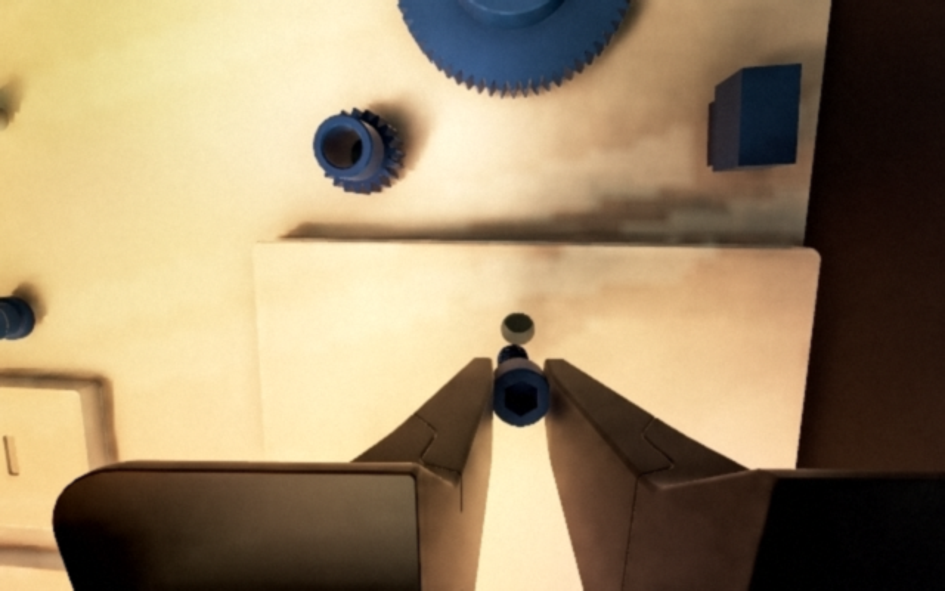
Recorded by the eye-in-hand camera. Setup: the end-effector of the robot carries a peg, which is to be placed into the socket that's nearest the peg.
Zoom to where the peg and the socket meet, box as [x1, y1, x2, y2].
[430, 260, 580, 410]
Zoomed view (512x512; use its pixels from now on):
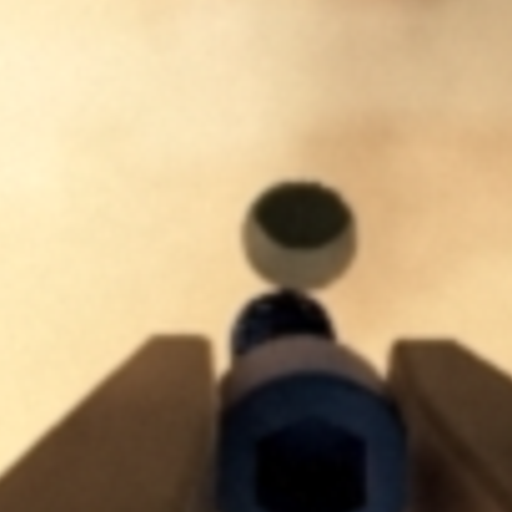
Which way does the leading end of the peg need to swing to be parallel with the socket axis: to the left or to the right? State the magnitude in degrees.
right, 5°
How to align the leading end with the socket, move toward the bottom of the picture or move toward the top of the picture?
up
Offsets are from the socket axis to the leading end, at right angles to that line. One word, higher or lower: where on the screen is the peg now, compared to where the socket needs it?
lower
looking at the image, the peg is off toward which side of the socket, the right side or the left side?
the left side
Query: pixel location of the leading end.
(282, 340)
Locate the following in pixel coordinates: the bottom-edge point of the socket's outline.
(299, 292)
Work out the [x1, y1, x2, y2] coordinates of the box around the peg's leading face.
[228, 287, 335, 392]
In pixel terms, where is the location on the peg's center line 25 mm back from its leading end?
(306, 455)
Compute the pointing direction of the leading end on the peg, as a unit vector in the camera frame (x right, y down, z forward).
[0.02, -0.16, 0.99]
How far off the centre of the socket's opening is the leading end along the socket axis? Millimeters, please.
Hard to tell when looking along the axis: roughly 0 to 14 mm. A look from the side would help.
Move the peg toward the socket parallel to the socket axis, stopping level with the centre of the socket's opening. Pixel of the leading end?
(284, 312)
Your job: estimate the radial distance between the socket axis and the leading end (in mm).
6 mm
